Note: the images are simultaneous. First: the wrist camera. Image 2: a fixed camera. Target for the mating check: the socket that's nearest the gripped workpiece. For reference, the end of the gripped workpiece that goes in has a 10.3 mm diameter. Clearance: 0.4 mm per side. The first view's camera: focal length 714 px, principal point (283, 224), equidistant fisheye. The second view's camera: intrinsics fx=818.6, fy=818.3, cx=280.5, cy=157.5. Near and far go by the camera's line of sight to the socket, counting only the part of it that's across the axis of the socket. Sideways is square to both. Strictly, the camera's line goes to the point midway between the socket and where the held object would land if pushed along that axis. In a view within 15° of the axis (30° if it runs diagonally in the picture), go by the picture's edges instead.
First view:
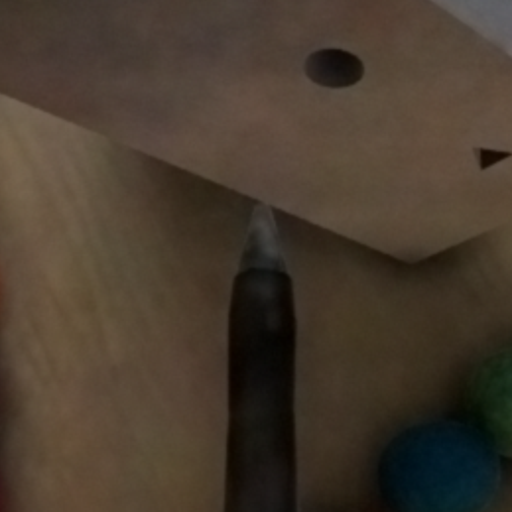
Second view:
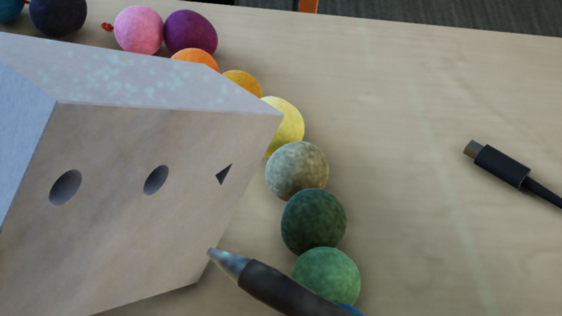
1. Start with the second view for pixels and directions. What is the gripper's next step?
Swing the gripped workpiece's back end 6° down in the image and 3° closer to the camera, pivoting on its leading end. Move the gripped workpiece 8 mm up in the image and 5 mm farther from the camera. Then guide it straight in.
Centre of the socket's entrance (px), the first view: (333, 68)
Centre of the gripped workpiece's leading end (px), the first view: (262, 206)
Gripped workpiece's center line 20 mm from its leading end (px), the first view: (263, 322)
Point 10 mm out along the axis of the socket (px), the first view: (330, 112)
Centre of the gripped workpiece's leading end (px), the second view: (208, 250)
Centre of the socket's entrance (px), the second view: (156, 180)
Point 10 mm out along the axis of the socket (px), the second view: (180, 197)
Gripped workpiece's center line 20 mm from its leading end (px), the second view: (266, 284)
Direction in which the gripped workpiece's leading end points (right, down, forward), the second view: [-0.85, -0.44, 0.29]
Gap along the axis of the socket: 30 mm
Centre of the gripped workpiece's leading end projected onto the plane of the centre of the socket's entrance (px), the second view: (133, 196)
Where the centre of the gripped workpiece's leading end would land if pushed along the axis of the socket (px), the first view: (281, 64)
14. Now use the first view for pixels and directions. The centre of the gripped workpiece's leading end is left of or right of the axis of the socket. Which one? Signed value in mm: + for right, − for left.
-10
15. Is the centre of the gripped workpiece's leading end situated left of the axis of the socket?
Yes
